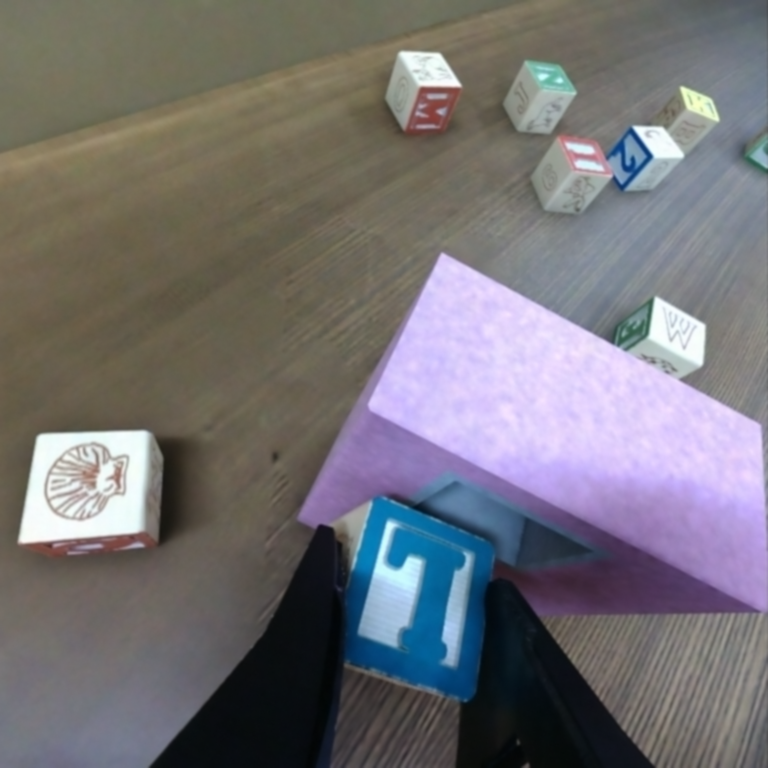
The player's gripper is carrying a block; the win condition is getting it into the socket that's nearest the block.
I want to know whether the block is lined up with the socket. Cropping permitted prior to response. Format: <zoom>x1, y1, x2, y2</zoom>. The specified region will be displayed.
<zoom>170, 308, 630, 768</zoom>
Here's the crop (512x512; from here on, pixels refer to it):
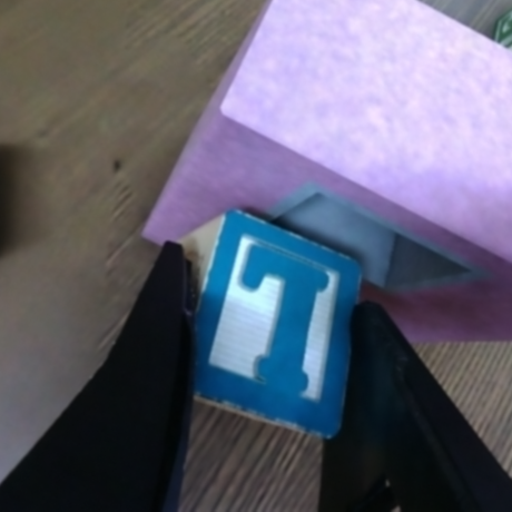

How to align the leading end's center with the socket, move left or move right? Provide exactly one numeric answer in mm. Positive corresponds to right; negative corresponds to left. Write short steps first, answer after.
Leading end at (263, 246), socket at (354, 246)
Gap along the axis ≈ 4.6 mm
Pushed straight in, it lands at (271, 226)
Its miss has a component of 85.8 px left
Scale that way ≈ 4.91 px/mm
Offset = 85.8 / 4.91 = 17.5 mm
Answer: 17.5

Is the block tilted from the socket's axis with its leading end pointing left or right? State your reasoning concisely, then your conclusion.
Leading end at (263, 246)
30 mm back along its center line: (225, 405)
If it were straight, that would be at (207, 398)
The difference has a component of 19.1 px right
At about 5.53 px/mm, that's 19.1 / 5.53 = 3.5 mm
Its tail end leans asin(3.5 / 30) = 7° that way, so its leading end points left
Answer: left

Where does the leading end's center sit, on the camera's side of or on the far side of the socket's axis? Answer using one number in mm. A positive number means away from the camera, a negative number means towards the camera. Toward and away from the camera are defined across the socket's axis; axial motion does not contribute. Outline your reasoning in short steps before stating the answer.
Leading end at (263, 246), socket at (354, 246)
Gap along the axis ≈ 4.6 mm
Pushed straight in, it lands at (271, 226)
Its miss has a component of 11.3 px away from the camera
Scale that way ≈ 1.57 px/mm
Offset = 11.3 / 1.57 = 7.2 mm
Answer: 7.2

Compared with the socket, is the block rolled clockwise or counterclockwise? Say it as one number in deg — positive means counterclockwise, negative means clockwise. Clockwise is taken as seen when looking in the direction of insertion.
-7

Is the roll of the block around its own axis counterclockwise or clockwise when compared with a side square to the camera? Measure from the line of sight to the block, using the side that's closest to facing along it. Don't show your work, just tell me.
clockwise

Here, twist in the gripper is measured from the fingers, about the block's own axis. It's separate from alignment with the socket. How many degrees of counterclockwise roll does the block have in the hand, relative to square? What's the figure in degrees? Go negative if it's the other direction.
-8

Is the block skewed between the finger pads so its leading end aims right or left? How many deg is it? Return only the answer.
right, 3°

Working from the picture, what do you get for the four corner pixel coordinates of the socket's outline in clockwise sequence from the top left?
(261, 226), (317, 191), (473, 271), (383, 288)

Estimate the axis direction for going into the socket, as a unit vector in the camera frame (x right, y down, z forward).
[0.37, -0.78, 0.51]

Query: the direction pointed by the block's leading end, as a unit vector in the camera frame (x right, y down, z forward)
[0.26, -0.81, 0.53]
